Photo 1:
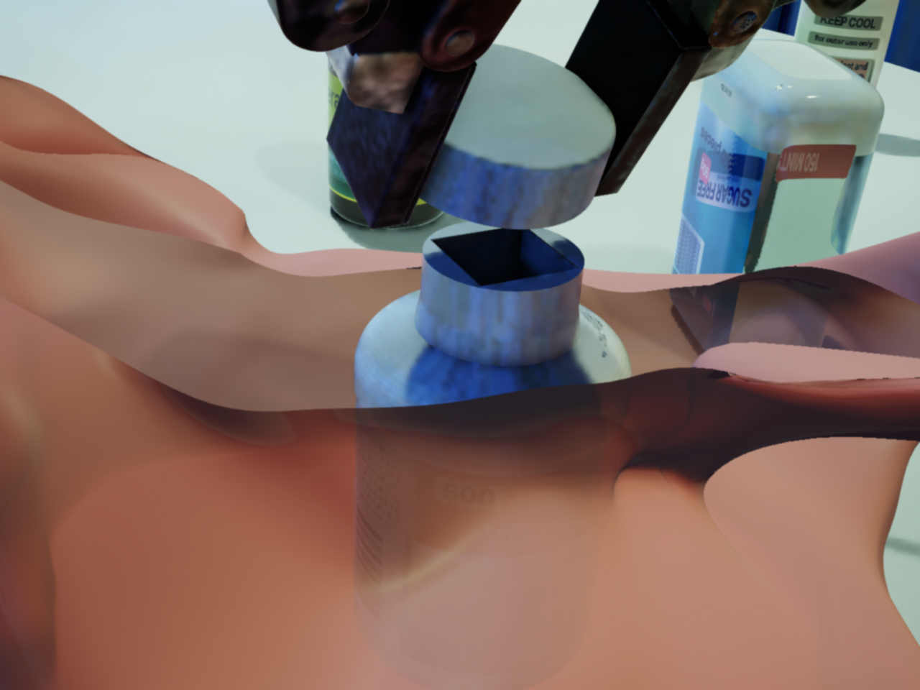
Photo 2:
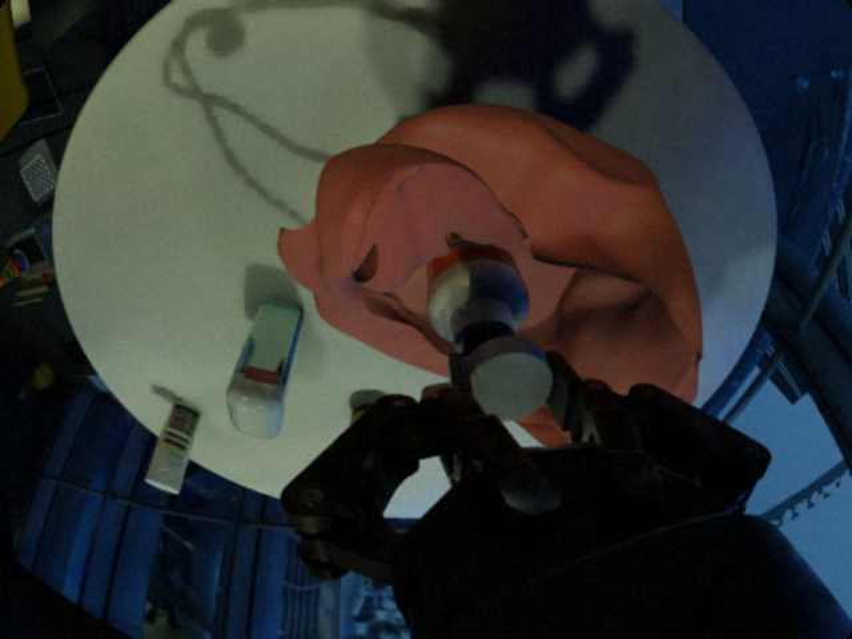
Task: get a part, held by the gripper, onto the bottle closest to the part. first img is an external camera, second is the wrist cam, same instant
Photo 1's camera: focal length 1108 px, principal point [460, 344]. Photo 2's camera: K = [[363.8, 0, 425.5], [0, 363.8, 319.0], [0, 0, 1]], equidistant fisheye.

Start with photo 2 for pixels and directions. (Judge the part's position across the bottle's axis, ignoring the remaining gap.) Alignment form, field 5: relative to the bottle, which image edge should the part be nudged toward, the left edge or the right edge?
Left edge
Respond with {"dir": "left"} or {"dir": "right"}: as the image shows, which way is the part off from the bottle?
{"dir": "right"}
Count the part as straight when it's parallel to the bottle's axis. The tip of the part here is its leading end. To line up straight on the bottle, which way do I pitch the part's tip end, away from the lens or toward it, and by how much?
Toward the lens, 15.4°
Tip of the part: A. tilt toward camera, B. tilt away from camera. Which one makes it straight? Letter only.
A
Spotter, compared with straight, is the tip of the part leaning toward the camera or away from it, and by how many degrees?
Away from the camera, 15.4°
